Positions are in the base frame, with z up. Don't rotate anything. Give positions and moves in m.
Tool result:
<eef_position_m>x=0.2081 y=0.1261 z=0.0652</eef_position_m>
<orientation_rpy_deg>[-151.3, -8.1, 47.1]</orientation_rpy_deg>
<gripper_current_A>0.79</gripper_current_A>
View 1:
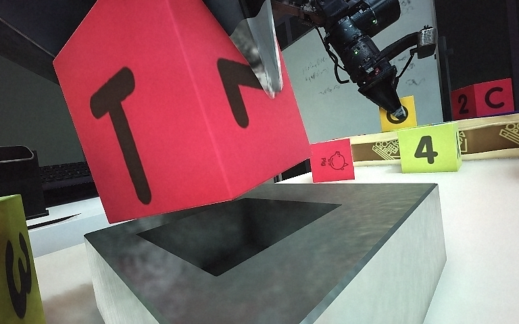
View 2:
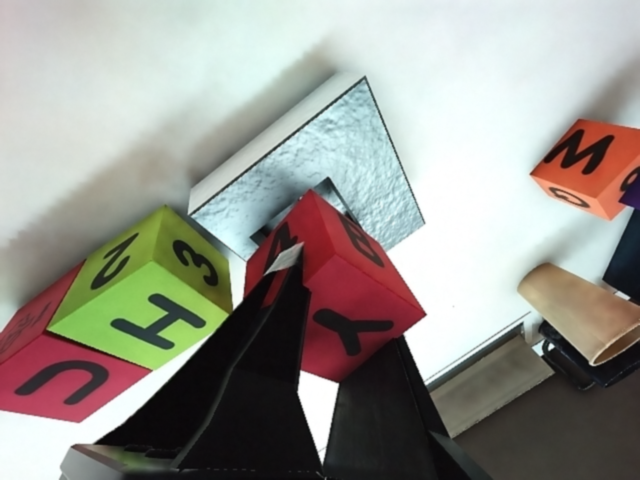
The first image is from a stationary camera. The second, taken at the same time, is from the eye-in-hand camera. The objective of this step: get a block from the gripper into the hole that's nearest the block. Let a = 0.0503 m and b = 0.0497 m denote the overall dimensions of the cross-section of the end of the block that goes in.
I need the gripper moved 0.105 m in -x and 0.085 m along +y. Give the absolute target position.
x=0.1031 y=0.2111 z=0.0652

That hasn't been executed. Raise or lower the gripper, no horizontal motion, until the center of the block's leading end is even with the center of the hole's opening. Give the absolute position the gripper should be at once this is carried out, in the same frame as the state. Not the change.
x=0.2081 y=0.1261 z=0.0533
